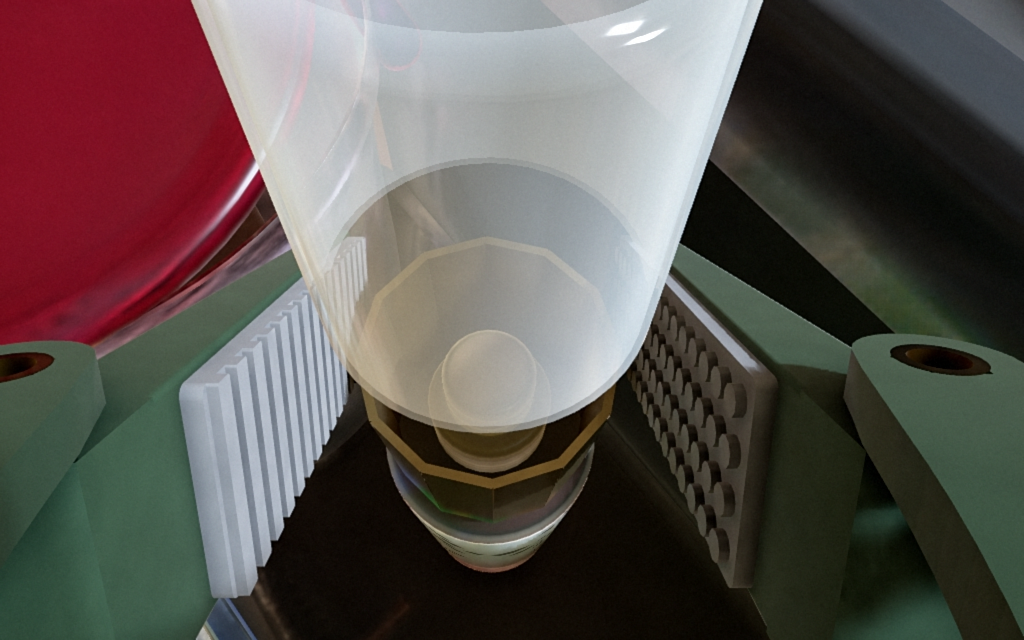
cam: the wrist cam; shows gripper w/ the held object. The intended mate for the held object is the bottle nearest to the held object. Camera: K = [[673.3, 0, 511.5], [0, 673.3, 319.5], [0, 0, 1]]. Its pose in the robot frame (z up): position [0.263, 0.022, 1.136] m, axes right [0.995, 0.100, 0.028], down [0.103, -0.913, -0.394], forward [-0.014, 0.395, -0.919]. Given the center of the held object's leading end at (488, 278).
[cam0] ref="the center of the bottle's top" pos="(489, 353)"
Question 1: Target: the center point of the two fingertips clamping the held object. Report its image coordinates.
(491, 293)
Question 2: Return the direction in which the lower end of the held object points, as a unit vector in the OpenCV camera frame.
[-0.02, 0.52, 0.85]
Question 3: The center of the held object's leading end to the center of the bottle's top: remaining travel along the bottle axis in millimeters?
11 mm
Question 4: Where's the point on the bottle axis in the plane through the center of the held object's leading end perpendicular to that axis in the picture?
(488, 325)
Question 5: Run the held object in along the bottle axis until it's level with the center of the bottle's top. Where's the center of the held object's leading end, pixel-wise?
(488, 310)
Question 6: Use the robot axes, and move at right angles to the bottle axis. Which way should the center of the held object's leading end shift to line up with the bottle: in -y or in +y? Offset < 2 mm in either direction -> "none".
-y
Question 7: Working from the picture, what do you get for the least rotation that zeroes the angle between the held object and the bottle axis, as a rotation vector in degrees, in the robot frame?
[8, 1, 0]
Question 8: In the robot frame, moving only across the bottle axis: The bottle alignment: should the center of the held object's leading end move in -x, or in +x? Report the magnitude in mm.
+x, 1 mm
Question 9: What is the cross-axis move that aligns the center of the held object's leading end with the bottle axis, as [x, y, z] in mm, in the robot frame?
[0.9, -7.2, 0.0]
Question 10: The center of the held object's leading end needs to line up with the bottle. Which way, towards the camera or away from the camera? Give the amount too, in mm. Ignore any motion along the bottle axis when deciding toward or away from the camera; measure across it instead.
towards, 7 mm
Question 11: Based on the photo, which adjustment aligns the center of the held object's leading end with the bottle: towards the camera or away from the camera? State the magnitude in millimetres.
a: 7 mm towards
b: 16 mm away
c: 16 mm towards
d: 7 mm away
a
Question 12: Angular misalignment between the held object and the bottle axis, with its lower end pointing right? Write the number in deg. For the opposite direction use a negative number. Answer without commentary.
0.4
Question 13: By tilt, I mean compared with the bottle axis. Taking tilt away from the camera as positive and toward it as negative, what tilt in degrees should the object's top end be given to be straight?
-8.3°
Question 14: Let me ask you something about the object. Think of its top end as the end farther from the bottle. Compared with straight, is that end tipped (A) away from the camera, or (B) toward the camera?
A
